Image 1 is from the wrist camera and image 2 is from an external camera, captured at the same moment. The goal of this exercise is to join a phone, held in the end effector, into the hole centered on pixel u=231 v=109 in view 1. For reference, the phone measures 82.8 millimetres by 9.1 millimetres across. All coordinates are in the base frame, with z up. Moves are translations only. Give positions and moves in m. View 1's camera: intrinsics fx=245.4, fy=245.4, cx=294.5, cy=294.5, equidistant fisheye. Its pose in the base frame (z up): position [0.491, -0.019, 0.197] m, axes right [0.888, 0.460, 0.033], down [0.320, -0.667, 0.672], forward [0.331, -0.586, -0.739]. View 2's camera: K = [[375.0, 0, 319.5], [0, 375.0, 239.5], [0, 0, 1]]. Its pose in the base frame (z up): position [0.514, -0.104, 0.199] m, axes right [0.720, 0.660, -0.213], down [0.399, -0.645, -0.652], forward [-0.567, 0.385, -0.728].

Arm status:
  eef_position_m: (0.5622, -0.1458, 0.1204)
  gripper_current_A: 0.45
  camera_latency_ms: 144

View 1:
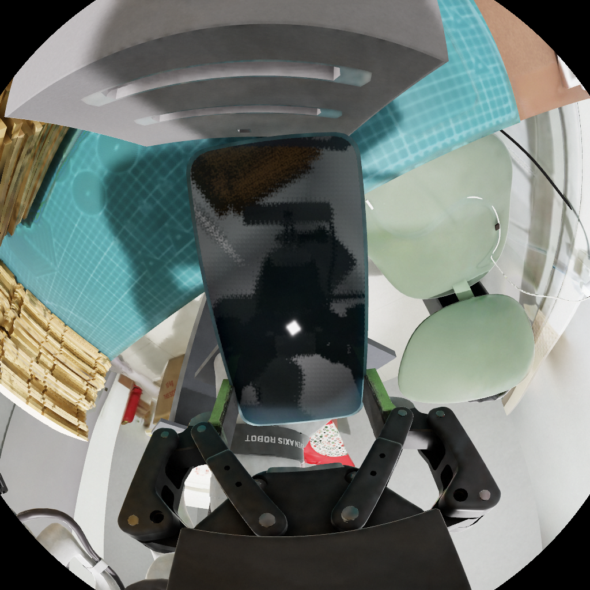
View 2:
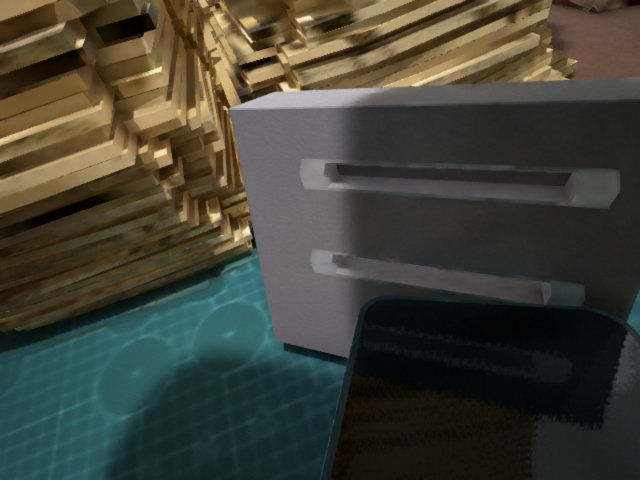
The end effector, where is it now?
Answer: (0.5622, -0.1458, 0.1204)

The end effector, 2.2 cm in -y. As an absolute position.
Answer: (0.5622, -0.1678, 0.1204)
